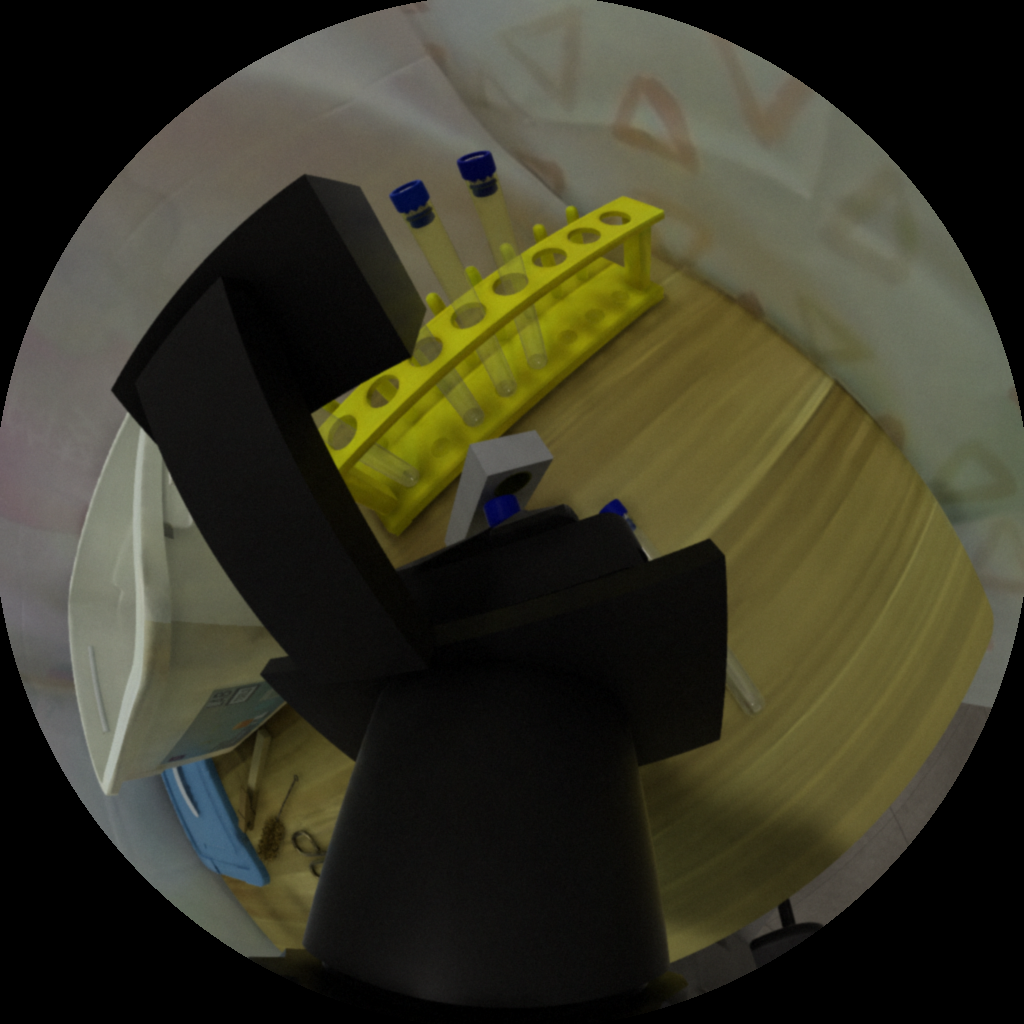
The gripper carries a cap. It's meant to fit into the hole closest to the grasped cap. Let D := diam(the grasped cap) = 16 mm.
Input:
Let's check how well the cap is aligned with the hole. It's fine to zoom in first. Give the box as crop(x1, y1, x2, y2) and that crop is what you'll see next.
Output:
crop(440, 430, 570, 560)
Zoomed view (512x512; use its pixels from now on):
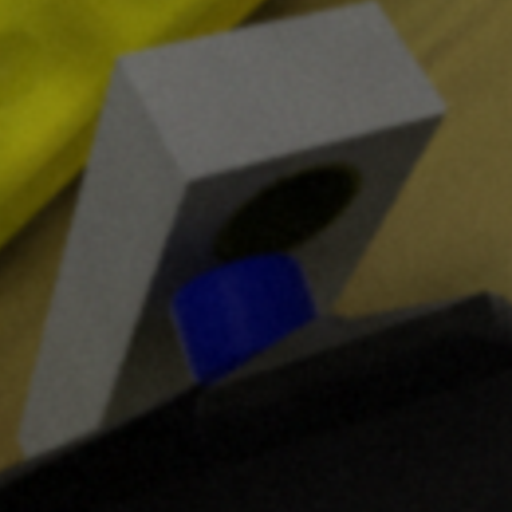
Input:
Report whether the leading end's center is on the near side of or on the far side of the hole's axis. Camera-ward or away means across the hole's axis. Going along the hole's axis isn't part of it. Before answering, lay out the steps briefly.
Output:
Leading end at (235, 281), hole at (288, 215)
Gap along the axis ≈ 2.8 mm
Pushed straight in, it lands at (224, 262)
Its miss has a component of 9.0 px to the far side
Scale that way ≈ 3.55 px/mm
Offset = 9.0 / 3.55 = 2.5 mm
So: Far side
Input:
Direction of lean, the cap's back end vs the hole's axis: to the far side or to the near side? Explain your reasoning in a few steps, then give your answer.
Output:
Leading end at (235, 281)
10 mm back along its center line: (262, 362)
If it were straight, that would be at (274, 353)
The difference has a component of 3.1 px to the far side
At about 2.99 px/mm, that's 3.1 / 2.99 = 1.0 mm
Its back end leans asin(1.0 / 10) = 6° that way, so its leading end points to the near side
So: Far side
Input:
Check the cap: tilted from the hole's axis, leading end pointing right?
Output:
Yes
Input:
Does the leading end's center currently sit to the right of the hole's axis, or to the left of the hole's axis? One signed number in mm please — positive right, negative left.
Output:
-9.0
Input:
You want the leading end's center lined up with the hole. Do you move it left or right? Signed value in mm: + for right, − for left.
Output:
+9.0
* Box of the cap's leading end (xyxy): [168, 251, 301, 310]
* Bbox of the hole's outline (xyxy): [221, 168, 354, 260]
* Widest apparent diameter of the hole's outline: 149 px
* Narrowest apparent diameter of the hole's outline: 61 px
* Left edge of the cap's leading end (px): (169, 305)
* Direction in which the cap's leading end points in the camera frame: [-0.32, -0.92, 0.24]
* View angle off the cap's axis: 74°
